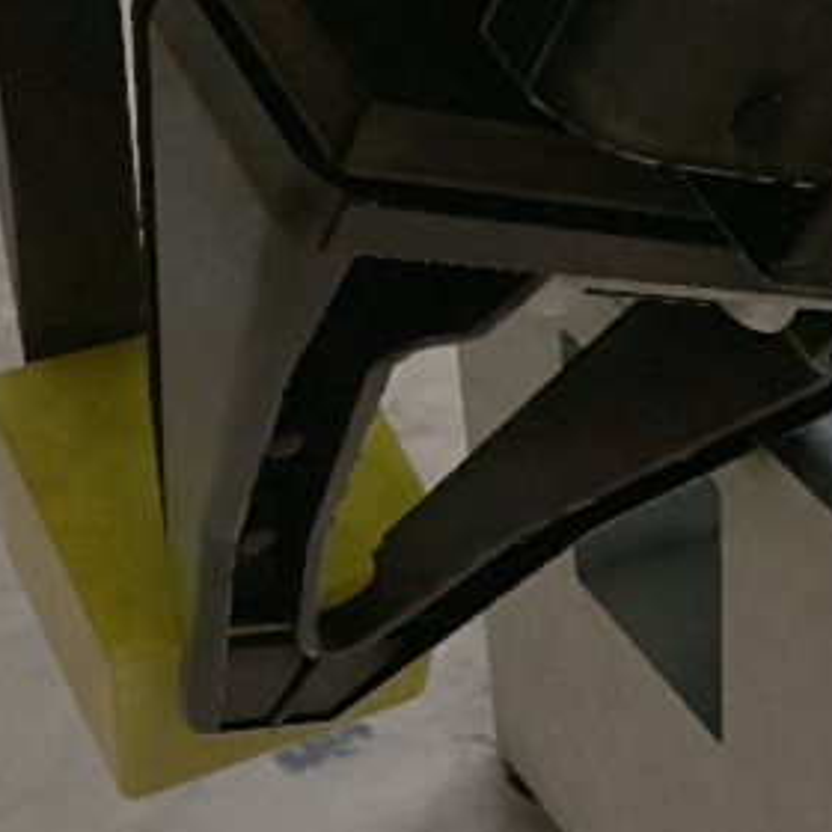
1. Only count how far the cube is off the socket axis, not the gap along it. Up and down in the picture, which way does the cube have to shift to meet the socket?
Down
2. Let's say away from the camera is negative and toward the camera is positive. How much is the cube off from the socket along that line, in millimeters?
-10.0 mm
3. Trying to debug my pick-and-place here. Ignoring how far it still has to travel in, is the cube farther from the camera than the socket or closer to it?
Farther
